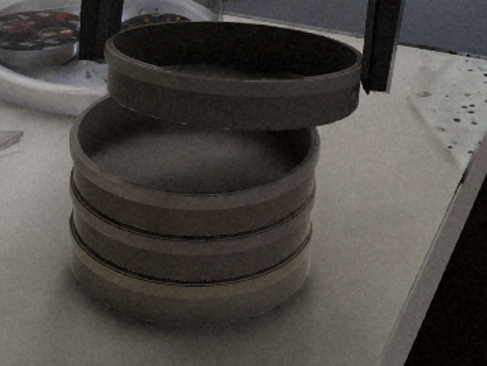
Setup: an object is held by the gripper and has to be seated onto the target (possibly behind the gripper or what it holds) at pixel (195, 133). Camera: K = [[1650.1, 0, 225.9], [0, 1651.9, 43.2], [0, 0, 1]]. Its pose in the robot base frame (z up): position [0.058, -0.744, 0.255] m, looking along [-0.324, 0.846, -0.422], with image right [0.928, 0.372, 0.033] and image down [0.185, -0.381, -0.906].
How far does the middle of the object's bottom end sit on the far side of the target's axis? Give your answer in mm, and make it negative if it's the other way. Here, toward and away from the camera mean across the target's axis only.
-9.7
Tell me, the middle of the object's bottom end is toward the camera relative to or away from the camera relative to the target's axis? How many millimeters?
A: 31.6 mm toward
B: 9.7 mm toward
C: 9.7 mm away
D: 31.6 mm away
B
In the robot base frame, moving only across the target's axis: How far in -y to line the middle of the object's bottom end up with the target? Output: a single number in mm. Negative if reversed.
-5.5
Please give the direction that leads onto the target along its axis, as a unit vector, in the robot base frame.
[0.00, 0.00, -1.00]
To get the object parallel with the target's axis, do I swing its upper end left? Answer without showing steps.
yes
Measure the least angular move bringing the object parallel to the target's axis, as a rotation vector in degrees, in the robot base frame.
[12, 3, 0]
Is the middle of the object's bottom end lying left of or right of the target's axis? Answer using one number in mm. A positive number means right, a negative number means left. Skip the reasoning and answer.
9.7
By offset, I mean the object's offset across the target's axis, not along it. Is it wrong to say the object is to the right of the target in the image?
No
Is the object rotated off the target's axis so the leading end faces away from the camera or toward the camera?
toward
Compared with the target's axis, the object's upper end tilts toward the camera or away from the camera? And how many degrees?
away, 12 deg
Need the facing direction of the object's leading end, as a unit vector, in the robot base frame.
[0.05, -0.21, -0.98]
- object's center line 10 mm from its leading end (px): (234, 59)
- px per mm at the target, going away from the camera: 1.7
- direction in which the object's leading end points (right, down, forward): [-0.06, 0.97, 0.22]
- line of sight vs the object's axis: 76 deg
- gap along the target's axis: 16.5 mm
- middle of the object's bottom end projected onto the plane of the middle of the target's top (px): (230, 151)
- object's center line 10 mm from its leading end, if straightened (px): (233, 62)
